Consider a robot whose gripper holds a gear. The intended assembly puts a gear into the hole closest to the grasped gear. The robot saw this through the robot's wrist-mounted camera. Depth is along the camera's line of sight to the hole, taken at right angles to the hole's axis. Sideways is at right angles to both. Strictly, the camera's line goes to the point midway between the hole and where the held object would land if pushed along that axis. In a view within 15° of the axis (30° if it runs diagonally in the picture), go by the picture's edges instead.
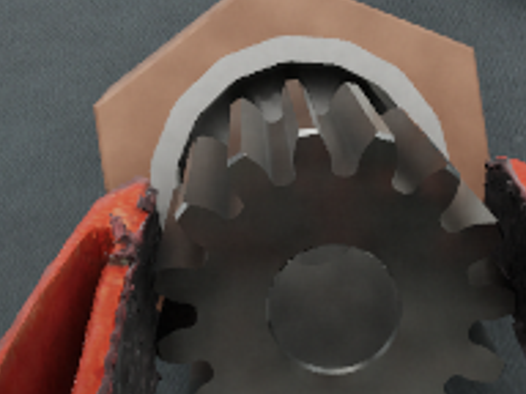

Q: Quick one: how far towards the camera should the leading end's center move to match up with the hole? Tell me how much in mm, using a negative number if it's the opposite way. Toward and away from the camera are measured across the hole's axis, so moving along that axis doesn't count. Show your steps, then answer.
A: Leading end at (312, 216), hole at (302, 187)
Gap along the axis ≈ 13.0 mm
Pushed straight in, it lands at (299, 191)
Its miss has a component of 1.8 px farther from the camera
Scale that way ≈ 5.87 px/mm
Offset = 1.8 / 5.87 = 0.3 mm
Final answer: 0.3
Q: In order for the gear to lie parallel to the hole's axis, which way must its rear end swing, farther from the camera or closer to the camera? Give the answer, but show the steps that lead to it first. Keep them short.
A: If it were straight, the gear would be seen about 20° from end-on
It's seen about 24° from end-on
Its rear end leans 24 - 20 = 4° farther from the camera, so its leading end points closer to the camera
Final answer: Closer
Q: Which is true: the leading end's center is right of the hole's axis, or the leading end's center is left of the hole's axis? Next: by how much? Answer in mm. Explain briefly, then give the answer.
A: Leading end at (312, 216), hole at (302, 187)
Gap along the axis ≈ 13.0 mm
Pushed straight in, it lands at (299, 191)
Its miss has a component of 4.5 px left
Scale that way ≈ 5.93 px/mm
Offset = 4.5 / 5.93 = 0.8 mm
Final answer: Left, 0.8 mm
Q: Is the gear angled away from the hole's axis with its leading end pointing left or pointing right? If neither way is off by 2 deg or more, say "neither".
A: Right
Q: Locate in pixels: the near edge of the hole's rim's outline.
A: (245, 74)
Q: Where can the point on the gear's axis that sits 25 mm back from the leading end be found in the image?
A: (333, 306)
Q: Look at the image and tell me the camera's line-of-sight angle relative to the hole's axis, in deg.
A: 18 deg
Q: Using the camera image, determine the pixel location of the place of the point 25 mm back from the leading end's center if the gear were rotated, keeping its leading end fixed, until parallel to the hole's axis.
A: (346, 286)
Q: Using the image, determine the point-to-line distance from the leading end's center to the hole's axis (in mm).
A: 0.8 mm
